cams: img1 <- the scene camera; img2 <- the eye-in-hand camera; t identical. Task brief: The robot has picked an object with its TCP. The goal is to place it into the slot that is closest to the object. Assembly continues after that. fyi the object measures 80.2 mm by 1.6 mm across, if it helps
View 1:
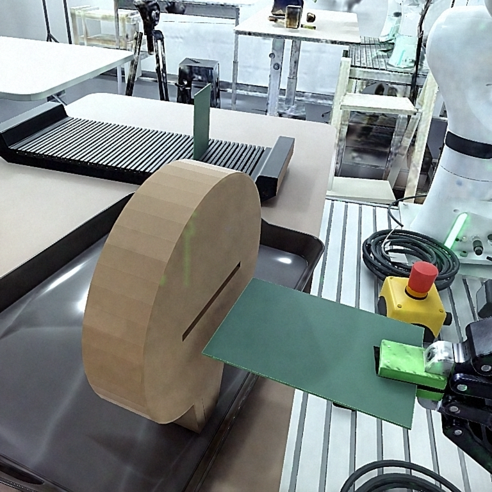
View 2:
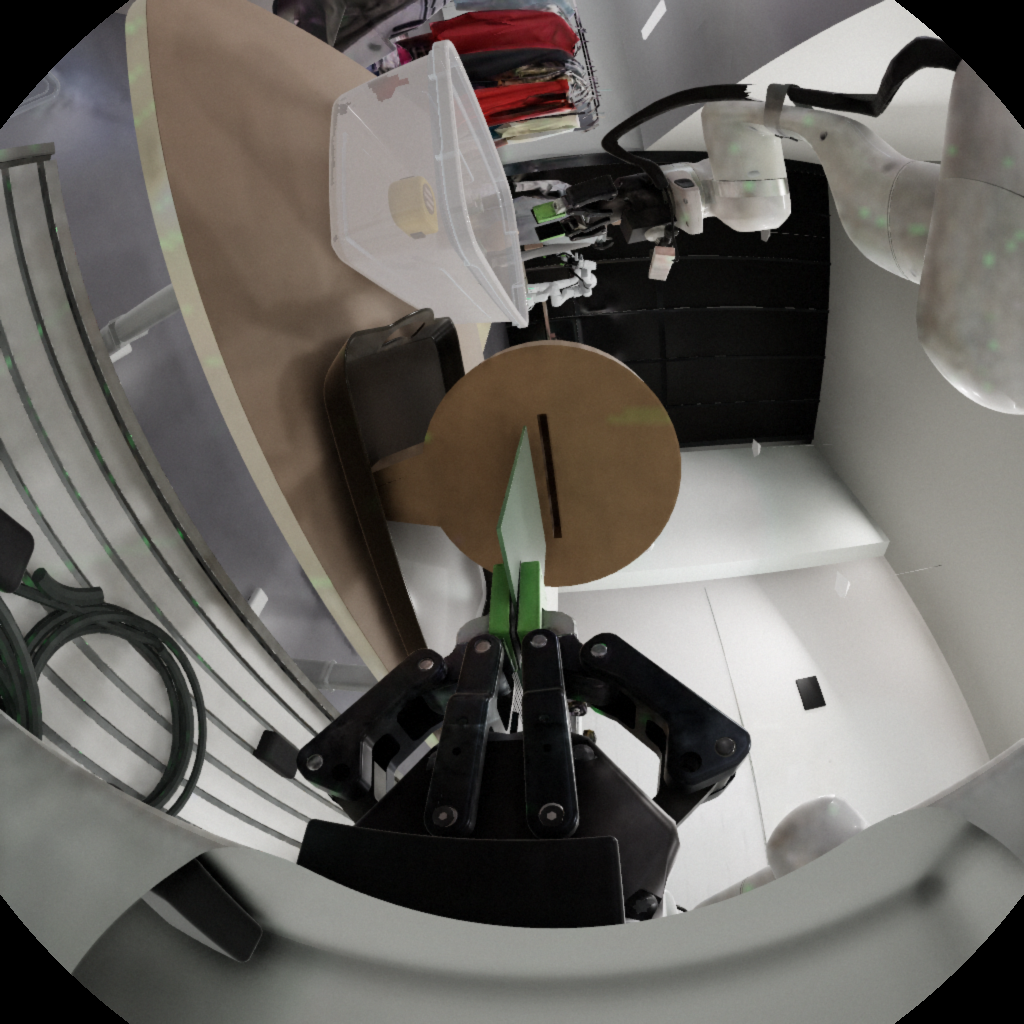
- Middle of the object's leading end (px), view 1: (229, 311)
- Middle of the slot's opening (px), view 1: (214, 297)
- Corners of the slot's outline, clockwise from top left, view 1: (240, 260), (240, 266), (182, 342), (182, 335)
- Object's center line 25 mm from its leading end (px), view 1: (265, 323)
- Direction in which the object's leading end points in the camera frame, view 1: [-0.92, -0.25, 0.30]
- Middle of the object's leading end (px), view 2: (535, 489)
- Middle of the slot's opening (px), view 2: (550, 479)
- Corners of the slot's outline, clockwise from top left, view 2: (536, 414), (546, 413), (562, 537), (553, 538)
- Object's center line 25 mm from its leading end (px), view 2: (533, 507)
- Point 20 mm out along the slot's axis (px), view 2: (549, 492)
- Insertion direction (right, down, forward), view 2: [0.11, -0.45, 0.89]
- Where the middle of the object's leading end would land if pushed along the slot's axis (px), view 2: (536, 482)
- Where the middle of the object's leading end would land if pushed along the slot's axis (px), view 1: (214, 306)

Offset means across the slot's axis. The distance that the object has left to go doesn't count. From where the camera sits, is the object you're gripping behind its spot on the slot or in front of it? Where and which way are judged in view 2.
Behind

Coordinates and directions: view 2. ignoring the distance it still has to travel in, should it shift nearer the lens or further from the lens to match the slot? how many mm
nearer the lens, 2.8 mm

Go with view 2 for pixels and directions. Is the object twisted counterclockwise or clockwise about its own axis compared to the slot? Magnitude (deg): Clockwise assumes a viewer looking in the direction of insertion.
1° counterclockwise

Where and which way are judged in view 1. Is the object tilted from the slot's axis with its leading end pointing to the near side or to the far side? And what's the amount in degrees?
1° to the far side

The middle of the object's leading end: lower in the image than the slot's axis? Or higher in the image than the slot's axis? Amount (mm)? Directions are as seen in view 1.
5.8 mm lower

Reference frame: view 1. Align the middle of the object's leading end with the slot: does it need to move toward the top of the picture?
Yes
